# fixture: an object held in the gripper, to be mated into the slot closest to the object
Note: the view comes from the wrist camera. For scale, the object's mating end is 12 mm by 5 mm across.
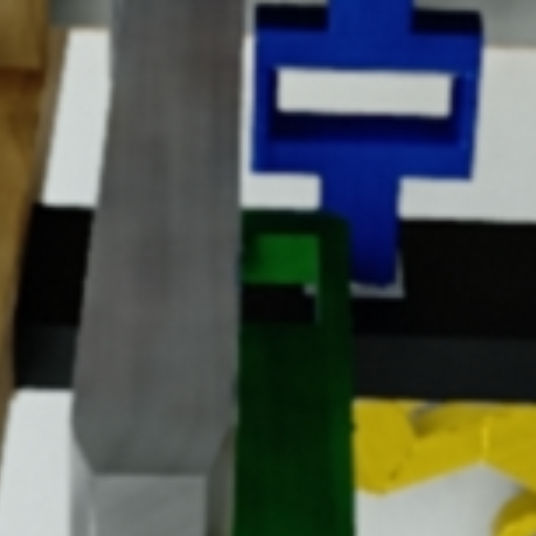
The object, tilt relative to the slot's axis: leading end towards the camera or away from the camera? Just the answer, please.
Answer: towards

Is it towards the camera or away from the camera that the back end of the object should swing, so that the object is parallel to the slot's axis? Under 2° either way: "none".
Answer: towards

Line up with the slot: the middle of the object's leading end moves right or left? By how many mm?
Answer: 8.2 mm right

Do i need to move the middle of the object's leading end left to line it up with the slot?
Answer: no

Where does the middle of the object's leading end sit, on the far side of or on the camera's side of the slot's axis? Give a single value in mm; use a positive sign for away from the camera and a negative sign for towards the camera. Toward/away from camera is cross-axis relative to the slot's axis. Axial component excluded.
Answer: -1.1

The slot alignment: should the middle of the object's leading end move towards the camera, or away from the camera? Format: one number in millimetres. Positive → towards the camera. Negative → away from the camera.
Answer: -1.1

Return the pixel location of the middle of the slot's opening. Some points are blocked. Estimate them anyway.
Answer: (365, 107)

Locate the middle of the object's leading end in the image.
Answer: (280, 215)

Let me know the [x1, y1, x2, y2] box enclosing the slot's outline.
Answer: [271, 71, 460, 142]

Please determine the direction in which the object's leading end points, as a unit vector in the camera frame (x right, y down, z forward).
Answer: [-0.04, -0.55, 0.83]

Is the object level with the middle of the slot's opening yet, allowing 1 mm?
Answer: no

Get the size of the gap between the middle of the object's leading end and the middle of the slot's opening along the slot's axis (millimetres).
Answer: 22.5

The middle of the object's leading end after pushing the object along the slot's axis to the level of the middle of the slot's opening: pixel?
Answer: (279, 99)

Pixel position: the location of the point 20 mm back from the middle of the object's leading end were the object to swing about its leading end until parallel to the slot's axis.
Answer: (280, 336)

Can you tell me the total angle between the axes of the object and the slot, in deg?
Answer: 3
